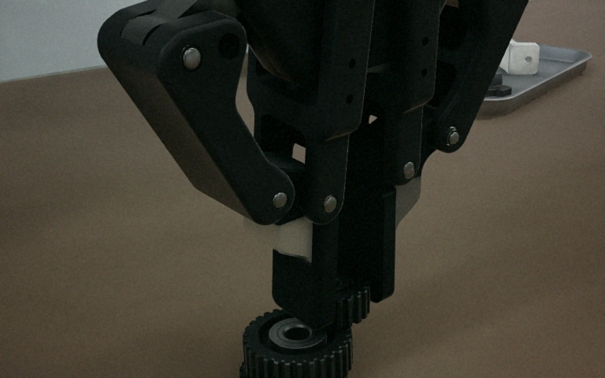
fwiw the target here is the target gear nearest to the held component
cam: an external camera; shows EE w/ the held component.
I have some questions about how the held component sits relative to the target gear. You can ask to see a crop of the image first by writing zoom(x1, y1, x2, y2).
zoom(160, 68, 470, 378)
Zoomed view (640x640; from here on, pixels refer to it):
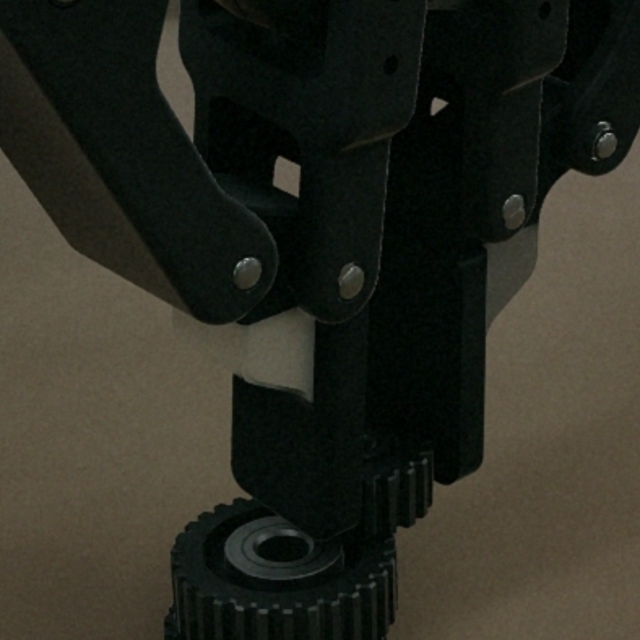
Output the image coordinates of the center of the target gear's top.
(282, 545)
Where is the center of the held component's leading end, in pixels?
(358, 499)
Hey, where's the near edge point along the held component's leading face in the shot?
(361, 540)
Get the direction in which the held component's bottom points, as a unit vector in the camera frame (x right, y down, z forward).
[0.03, 0.92, 0.39]
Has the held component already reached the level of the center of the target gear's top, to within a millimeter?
yes
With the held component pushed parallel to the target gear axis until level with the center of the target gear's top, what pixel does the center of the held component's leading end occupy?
(358, 502)
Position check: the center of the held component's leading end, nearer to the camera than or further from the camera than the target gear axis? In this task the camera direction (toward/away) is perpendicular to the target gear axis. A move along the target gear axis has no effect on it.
further
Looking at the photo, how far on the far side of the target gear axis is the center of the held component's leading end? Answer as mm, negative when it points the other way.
11
